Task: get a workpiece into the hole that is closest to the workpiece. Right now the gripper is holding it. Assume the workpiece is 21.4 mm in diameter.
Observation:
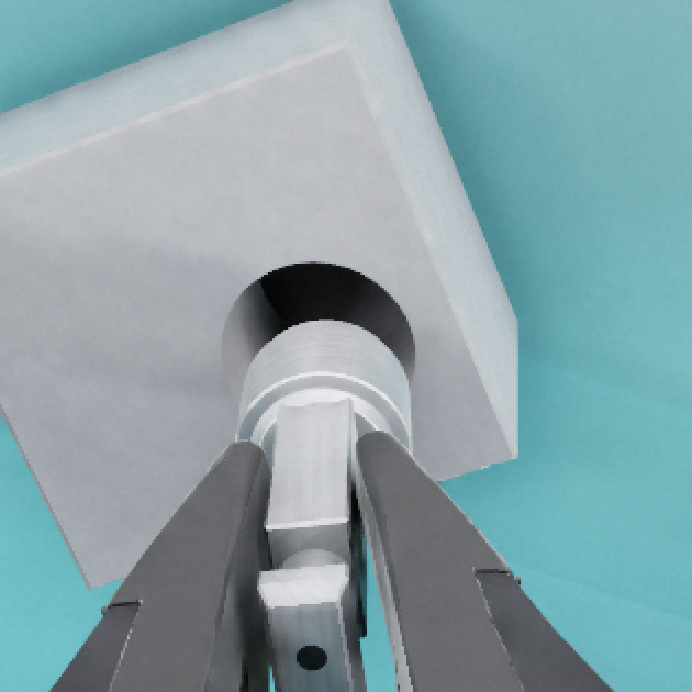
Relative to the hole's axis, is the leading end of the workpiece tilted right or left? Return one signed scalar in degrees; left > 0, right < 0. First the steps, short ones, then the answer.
Leading end at (326, 387)
50 mm back along its center line: (313, 620)
If it were straight, that would be at (272, 600)
The difference has a component of 45.6 px right
At about 9.91 px/mm, that's 45.6 / 9.91 = 4.6 mm
Its tail end leans asin(4.6 / 50) = 5° that way, so its leading end points left
So: 5
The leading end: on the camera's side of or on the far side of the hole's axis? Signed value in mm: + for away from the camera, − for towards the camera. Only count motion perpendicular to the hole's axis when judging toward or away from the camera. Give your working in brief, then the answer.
Leading end at (326, 387), hole at (317, 353)
Gap along the axis ≈ 13.0 mm
Pushed straight in, it lands at (337, 346)
Its miss has a component of 11.9 px towards the camera
Scale that way ≈ 6.65 px/mm
Offset = 11.9 / 6.65 = 1.8 mm
So: -1.8
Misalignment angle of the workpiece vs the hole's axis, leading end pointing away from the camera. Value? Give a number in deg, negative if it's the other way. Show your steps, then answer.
Leading end at (326, 387)
50 mm back along its center line: (313, 620)
If it were straight, that would be at (272, 600)
The difference has a component of 10.1 px away from the camera
At about 8.52 px/mm, that's 10.1 / 8.52 = 1.2 mm
Its tail end leans asin(1.2 / 50) = 1° that way, so its leading end points towards the camera
So: -1
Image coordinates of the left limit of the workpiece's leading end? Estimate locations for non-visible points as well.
(250, 370)
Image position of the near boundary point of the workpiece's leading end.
(345, 318)
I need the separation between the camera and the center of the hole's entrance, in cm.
22.8 cm
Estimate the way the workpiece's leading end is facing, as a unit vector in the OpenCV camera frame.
[0.04, -0.35, 0.94]
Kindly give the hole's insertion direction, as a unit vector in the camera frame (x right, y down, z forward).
[0.12, -0.31, 0.94]
